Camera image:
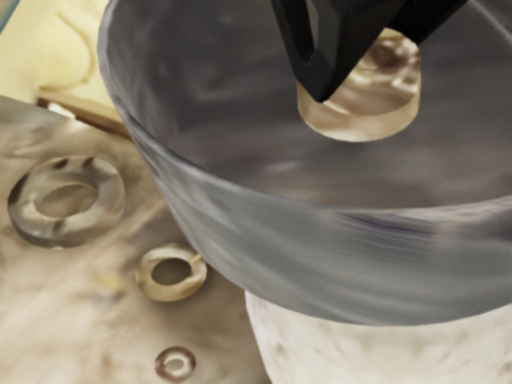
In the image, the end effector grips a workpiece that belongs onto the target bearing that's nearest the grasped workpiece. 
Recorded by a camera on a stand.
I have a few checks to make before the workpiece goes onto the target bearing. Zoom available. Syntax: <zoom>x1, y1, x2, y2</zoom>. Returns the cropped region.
<zoom>210, 0, 500, 290</zoom>
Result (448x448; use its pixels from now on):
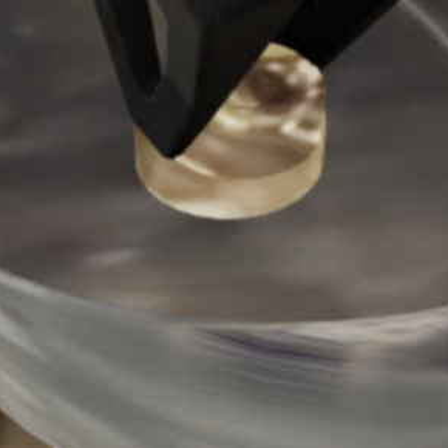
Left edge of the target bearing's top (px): [133, 120]
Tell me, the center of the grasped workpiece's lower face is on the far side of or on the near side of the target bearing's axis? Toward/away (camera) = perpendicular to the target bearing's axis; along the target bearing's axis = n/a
Near side
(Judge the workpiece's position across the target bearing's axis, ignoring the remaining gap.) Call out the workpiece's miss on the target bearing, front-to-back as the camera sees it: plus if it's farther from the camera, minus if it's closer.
-3.0 mm
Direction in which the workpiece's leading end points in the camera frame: [0.06, 0.71, 0.70]
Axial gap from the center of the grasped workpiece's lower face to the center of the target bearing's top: 0.5 mm
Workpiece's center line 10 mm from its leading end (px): [240, 87]
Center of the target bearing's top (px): [229, 119]
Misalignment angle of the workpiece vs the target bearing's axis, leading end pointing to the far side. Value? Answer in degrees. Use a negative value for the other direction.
0
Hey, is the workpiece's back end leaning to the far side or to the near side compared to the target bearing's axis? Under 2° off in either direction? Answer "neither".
neither
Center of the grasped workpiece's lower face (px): [239, 126]
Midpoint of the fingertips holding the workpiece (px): [223, 98]
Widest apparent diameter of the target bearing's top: 192 px
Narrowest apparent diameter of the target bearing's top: 115 px
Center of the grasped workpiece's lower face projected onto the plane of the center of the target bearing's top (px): [239, 128]
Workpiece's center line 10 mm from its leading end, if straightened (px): [240, 87]
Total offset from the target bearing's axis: 3.7 mm
